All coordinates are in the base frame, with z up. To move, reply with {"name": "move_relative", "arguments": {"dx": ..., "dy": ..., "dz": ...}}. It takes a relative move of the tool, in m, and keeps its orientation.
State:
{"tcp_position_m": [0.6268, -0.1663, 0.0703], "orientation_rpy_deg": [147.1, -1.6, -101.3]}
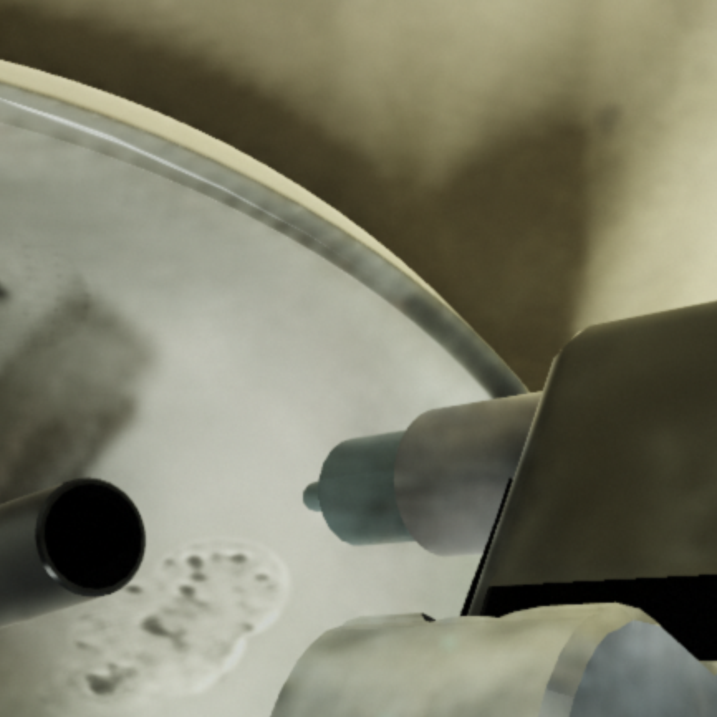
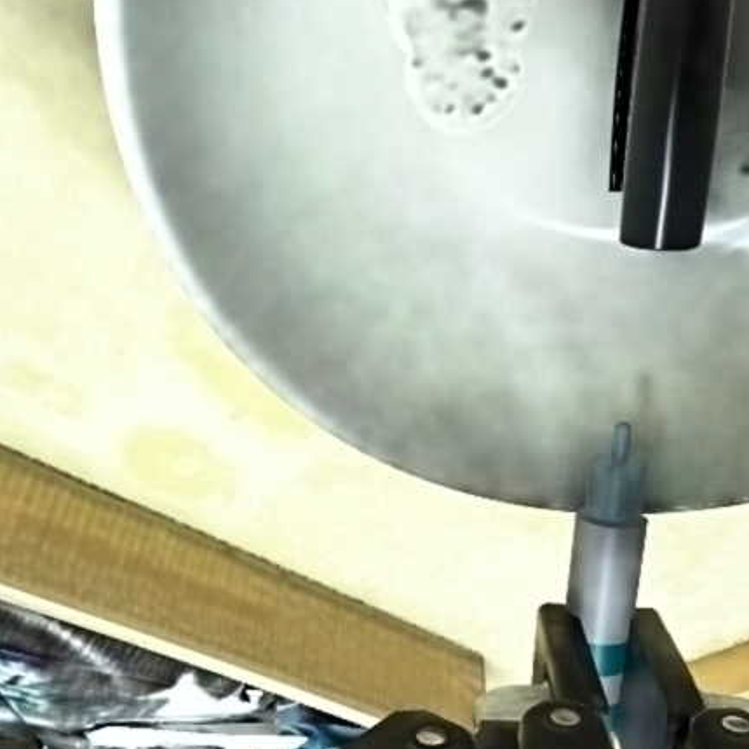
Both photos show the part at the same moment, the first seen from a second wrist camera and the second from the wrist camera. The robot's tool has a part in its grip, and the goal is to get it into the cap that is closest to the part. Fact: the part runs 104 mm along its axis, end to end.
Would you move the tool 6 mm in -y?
{"name": "move_relative", "arguments": {"dx": 0.0000, "dy": -0.0060, "dz": 0.0000}}
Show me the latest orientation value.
[147.1, -1.6, -101.3]
